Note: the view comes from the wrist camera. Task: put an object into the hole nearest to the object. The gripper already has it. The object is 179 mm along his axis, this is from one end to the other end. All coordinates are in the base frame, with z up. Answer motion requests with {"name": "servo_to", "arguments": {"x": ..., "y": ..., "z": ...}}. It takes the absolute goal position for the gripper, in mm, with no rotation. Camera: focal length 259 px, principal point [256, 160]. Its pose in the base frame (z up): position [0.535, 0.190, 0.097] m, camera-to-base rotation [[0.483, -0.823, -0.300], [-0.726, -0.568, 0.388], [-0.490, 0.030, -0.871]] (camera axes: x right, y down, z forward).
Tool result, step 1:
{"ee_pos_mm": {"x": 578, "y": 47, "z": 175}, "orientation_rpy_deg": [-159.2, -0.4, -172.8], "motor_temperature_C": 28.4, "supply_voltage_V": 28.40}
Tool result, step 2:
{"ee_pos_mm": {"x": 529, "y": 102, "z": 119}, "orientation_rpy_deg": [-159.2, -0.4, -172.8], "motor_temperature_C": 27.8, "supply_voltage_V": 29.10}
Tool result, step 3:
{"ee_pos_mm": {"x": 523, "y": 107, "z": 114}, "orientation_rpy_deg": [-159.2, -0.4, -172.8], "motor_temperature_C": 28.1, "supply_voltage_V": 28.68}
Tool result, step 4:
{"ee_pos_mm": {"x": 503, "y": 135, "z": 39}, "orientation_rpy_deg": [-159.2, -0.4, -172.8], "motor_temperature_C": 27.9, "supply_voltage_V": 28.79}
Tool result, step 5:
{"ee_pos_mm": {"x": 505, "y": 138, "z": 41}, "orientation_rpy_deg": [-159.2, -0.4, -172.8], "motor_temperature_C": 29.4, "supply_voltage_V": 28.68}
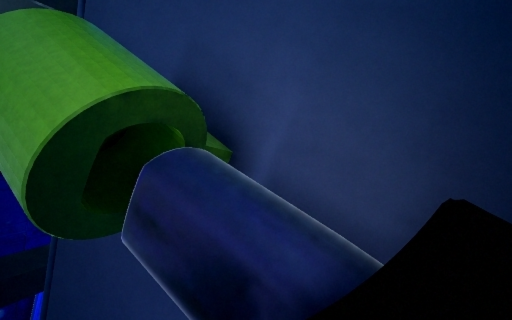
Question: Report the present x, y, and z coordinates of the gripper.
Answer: {"x": 505, "y": 138, "z": 41}
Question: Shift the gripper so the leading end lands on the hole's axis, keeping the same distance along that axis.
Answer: {"name": "servo_to", "arguments": {"x": 504, "y": 138, "z": 43}}
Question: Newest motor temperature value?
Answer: 29.4 C
